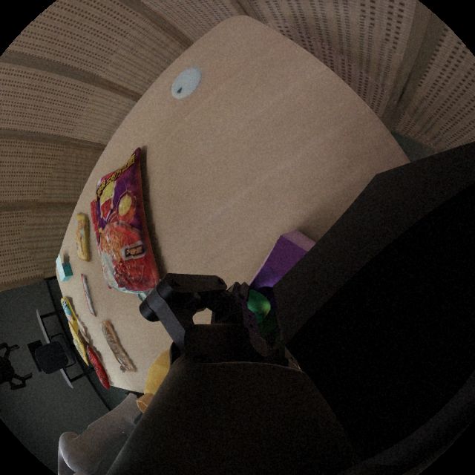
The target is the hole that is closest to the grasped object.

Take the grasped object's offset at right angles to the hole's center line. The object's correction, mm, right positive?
13.7 mm
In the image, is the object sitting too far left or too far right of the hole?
Left
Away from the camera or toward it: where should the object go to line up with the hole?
Toward it
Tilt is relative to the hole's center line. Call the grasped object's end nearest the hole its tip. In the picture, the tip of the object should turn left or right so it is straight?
left
